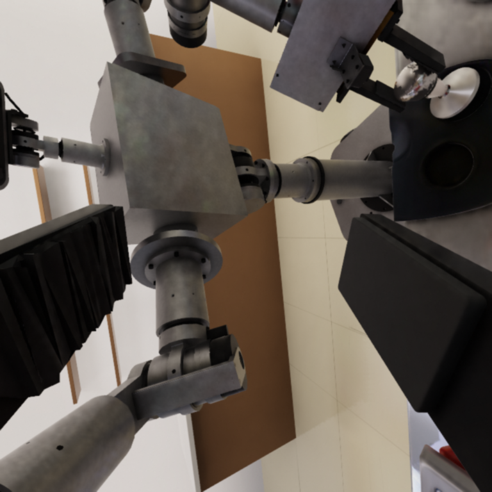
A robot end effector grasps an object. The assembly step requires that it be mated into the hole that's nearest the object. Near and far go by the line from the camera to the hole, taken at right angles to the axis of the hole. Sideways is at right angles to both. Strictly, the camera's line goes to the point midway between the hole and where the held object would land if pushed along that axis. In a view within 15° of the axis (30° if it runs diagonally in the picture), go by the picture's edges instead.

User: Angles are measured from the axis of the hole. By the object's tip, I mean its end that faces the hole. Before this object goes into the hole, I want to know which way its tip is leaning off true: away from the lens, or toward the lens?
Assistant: Toward the lens
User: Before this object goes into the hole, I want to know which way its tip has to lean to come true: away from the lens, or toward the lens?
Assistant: Away from the lens
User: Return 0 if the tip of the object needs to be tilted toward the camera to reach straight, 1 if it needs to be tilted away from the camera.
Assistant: 1
